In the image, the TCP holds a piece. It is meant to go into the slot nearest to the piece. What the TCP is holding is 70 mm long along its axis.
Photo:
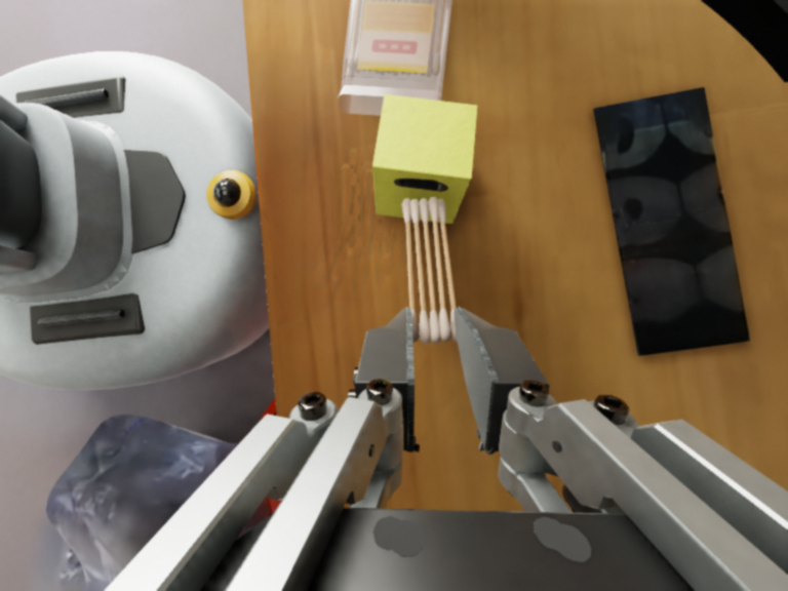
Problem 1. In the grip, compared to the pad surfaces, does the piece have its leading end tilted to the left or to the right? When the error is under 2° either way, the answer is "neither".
left

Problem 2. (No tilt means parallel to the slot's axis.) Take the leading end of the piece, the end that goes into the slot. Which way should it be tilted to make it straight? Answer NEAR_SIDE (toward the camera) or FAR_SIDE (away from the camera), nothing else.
NEAR_SIDE

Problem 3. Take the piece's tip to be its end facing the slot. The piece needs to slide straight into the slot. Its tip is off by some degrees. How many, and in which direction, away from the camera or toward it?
8.5 degrees, away from the camera.

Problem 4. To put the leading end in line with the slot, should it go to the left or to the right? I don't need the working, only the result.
left

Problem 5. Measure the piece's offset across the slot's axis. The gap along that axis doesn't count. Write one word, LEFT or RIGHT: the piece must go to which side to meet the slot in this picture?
LEFT

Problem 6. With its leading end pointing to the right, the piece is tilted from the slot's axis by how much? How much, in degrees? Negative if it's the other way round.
-9.3

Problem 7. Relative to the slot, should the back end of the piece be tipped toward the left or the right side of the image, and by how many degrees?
Toward the left side, 9.3 degrees

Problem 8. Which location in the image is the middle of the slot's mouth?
(421, 183)

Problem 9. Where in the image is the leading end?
(423, 198)

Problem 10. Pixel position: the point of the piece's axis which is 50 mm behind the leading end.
(431, 296)

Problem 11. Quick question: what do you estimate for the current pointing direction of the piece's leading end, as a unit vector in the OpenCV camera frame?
[-0.03, -0.92, 0.39]

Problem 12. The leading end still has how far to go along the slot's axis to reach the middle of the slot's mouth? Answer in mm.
6.6 mm

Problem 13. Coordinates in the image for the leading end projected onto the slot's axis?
(419, 196)

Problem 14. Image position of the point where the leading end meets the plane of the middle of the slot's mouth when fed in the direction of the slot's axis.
(424, 185)
